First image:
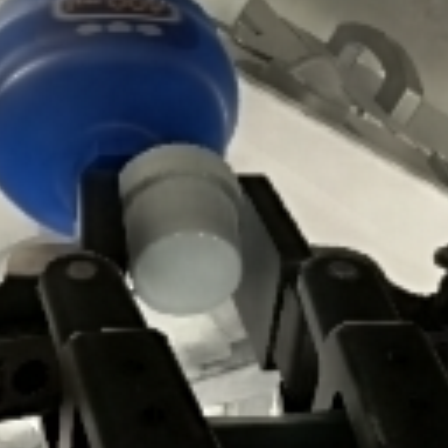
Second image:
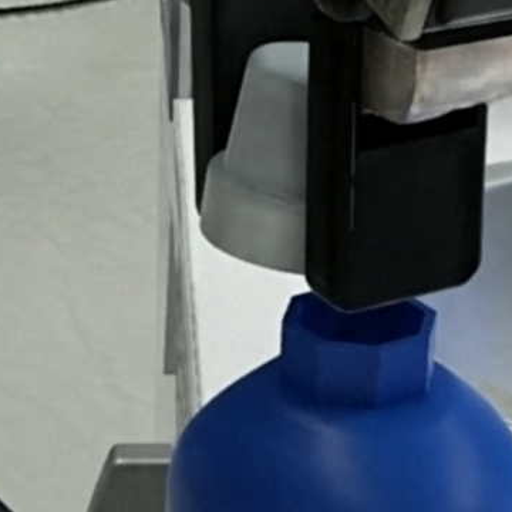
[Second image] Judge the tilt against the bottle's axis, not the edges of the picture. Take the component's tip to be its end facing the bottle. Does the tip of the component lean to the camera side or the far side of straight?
It leans to the camera side, by 4°.
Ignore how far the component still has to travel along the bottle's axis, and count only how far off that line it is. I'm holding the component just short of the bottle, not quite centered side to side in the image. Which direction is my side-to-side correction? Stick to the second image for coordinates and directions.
Rightward.
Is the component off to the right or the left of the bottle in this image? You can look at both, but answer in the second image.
The left
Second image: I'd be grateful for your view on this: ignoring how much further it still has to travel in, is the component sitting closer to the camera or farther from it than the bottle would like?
farther
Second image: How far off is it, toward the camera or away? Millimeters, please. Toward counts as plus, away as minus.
-7.0 mm
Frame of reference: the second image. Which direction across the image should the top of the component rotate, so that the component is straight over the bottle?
Left
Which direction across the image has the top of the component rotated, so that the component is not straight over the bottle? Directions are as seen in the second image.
Right
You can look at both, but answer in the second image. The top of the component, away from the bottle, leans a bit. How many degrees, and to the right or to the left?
7° to the right
